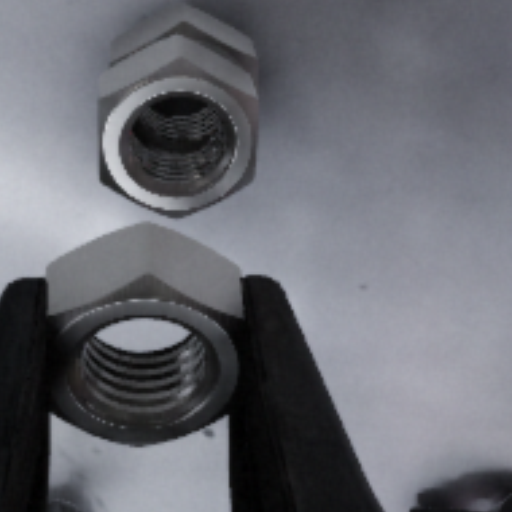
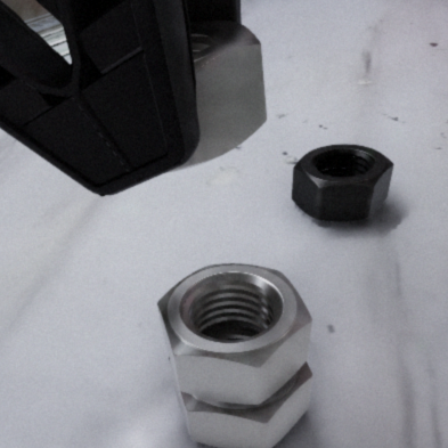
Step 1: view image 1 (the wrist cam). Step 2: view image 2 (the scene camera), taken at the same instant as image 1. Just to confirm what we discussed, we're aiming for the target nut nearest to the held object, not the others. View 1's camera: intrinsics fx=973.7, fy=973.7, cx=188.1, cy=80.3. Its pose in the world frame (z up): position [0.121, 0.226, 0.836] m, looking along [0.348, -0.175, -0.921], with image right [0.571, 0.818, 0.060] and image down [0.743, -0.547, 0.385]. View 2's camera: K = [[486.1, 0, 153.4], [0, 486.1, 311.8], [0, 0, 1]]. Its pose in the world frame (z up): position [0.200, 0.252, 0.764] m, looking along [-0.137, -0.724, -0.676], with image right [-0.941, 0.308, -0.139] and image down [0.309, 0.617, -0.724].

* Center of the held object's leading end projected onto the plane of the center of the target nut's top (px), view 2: (191, 278)
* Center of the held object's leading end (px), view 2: (175, 137)
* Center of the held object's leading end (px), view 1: (142, 302)
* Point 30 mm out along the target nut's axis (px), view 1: (190, 258)
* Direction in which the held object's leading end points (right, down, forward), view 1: [-0.05, -0.47, 0.88]

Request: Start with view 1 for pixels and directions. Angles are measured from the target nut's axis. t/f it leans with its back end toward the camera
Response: false

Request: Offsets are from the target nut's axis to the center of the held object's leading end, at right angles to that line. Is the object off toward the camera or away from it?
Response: away

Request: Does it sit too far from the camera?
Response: Yes.
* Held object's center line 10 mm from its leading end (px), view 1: (143, 360)
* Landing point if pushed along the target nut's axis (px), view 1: (139, 196)
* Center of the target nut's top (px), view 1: (177, 144)

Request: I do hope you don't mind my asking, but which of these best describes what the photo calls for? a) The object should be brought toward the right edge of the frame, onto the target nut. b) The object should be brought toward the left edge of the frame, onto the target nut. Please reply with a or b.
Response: a

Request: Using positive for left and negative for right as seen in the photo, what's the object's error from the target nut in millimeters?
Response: +6.1 mm
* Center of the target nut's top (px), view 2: (231, 303)
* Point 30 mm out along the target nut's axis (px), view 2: (224, 130)

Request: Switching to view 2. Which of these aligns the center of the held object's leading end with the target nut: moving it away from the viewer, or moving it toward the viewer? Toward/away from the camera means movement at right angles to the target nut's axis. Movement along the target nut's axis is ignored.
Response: Toward

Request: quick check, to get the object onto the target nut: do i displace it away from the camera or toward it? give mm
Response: toward the camera, 7.7 mm
